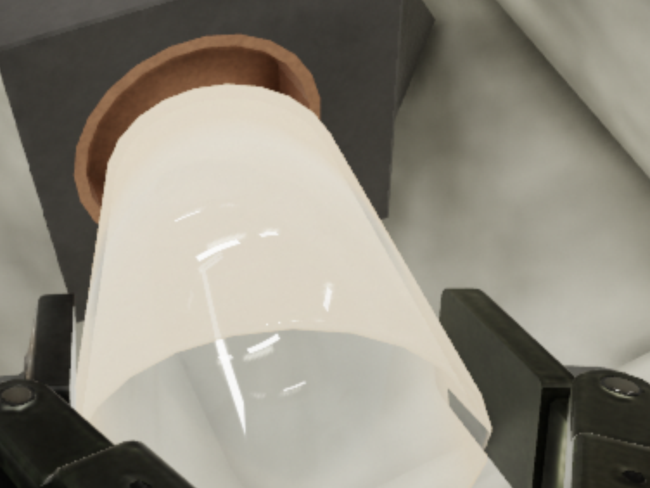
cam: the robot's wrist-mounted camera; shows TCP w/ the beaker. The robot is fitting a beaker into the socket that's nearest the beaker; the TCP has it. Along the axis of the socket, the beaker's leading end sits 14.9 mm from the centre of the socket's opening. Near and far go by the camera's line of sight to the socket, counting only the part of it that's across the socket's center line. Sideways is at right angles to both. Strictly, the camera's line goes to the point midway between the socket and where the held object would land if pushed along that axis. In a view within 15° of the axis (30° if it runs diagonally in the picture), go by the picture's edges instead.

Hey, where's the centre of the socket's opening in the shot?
[201, 149]
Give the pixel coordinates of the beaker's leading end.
[221, 183]
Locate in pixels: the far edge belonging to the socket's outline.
[241, 217]
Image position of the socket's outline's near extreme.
[152, 68]
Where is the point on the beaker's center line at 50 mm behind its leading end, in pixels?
[249, 334]
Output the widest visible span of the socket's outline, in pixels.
239 px
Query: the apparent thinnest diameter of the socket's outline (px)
173 px
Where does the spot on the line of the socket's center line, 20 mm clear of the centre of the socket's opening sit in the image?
[229, 196]
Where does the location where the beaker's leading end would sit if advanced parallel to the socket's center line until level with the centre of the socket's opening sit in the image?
[201, 149]
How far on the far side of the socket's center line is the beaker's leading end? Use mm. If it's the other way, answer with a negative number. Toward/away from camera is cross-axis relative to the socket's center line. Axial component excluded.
0.0
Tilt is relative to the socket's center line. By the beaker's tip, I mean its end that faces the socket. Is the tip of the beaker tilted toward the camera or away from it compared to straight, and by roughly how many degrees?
Away from the camera, 9.3°
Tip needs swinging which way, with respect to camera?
Toward the camera.
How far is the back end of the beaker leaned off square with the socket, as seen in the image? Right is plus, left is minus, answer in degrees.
-12.7°
